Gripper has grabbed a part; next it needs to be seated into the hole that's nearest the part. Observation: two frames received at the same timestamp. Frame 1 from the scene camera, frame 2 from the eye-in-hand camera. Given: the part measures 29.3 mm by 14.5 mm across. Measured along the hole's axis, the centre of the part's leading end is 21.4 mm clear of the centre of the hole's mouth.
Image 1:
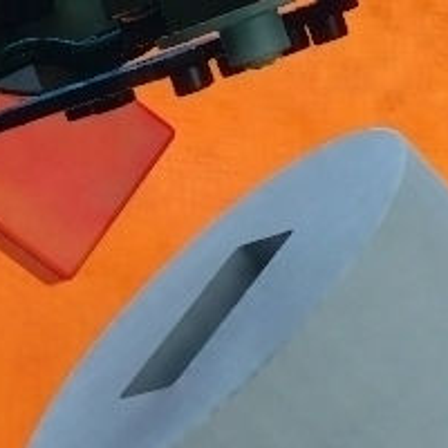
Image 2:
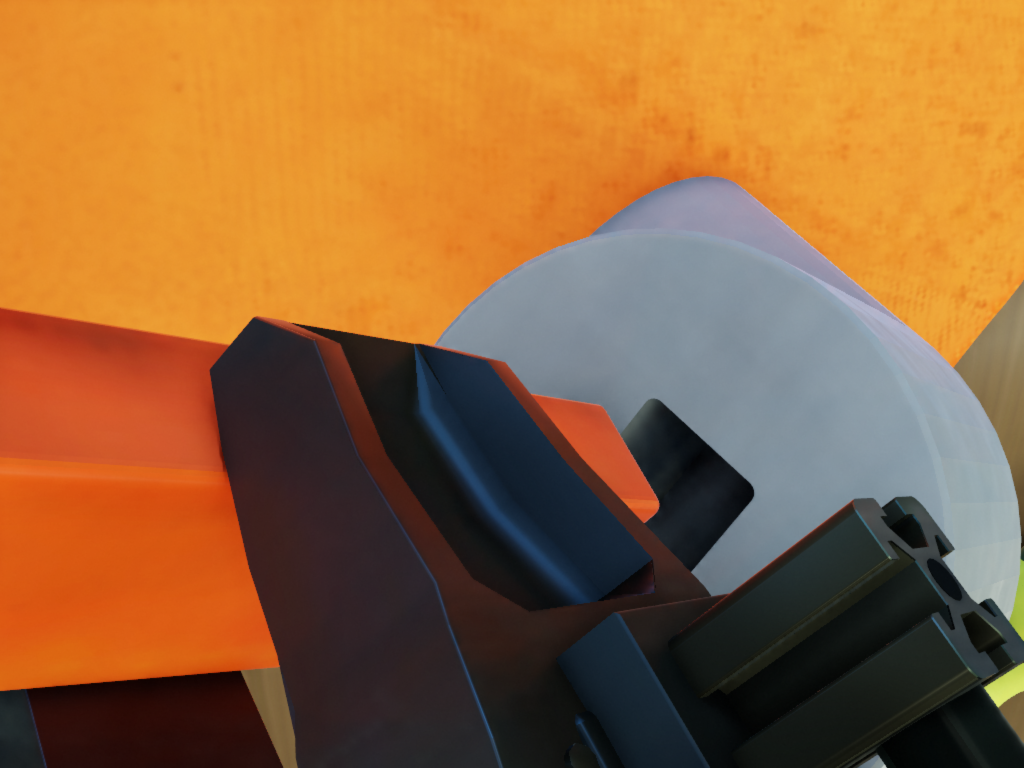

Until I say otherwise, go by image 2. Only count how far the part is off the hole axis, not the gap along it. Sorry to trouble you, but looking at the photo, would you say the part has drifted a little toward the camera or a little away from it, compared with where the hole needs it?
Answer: toward
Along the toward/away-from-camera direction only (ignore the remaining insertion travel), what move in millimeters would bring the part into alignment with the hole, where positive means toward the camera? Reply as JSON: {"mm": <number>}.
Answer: {"mm": -0.8}
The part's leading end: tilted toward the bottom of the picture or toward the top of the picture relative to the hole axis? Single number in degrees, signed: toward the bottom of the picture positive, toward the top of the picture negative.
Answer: 3
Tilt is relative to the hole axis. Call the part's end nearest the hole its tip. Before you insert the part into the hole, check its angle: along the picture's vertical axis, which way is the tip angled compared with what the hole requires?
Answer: Down
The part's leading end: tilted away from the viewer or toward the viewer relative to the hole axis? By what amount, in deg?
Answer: 9° toward
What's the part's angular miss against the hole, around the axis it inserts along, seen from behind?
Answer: 13 degrees clockwise
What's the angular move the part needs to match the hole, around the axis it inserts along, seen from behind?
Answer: 13 degrees counterclockwise
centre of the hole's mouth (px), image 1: [205, 314]
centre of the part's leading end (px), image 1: [115, 211]
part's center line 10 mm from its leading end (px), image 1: [63, 172]
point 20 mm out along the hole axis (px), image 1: [117, 225]
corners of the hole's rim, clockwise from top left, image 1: [237, 246], [296, 228], [172, 386], [116, 400]
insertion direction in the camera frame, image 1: [0.68, 0.68, 0.26]
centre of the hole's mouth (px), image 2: [623, 539]
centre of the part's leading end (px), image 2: [548, 529]
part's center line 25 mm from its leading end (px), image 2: [392, 525]
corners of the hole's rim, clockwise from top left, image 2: [652, 393], [759, 491], [595, 685], [502, 583]
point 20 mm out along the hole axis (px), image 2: [549, 545]
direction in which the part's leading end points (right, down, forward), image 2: [0.64, 0.11, 0.76]
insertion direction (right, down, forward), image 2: [0.51, 0.08, 0.86]
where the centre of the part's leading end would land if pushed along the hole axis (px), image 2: [628, 525]
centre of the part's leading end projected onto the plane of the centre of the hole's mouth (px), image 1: [209, 307]
